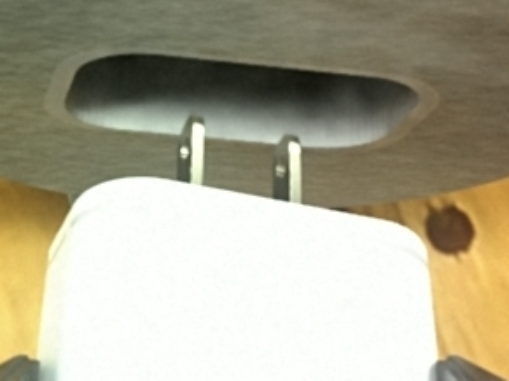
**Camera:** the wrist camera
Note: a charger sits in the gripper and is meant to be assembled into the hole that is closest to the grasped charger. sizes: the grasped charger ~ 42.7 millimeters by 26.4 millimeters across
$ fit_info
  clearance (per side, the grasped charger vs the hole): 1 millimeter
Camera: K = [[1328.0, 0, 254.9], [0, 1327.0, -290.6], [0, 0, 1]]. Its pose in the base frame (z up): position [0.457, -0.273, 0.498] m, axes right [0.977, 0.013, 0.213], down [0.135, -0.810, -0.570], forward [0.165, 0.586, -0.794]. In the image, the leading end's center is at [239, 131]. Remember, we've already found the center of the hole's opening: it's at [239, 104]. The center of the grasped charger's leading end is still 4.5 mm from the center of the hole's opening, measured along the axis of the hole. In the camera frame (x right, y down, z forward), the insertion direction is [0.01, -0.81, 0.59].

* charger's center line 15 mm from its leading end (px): [238, 244]
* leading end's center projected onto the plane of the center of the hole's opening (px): [239, 96]
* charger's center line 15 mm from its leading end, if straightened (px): [236, 255]
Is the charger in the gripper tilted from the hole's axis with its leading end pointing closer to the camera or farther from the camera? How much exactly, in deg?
13° farther
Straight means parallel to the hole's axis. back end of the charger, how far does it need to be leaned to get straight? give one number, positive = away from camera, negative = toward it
+13°
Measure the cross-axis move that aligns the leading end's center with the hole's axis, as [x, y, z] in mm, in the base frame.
[0.6, 0.0, -2.8]
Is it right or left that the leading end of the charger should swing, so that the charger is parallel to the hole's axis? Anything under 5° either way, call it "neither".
neither
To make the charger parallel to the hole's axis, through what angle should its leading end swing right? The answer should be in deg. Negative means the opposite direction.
1
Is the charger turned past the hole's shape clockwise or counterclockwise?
clockwise
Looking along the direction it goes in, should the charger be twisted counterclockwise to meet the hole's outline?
Yes.
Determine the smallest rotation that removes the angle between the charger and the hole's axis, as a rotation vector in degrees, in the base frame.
[13, 0, 2]
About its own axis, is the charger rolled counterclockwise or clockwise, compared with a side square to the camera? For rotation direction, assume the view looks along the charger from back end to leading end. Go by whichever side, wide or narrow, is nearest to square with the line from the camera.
clockwise
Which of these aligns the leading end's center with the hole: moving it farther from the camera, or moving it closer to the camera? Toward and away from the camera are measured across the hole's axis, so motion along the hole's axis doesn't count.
farther
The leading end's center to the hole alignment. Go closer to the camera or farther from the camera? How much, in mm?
3 mm farther
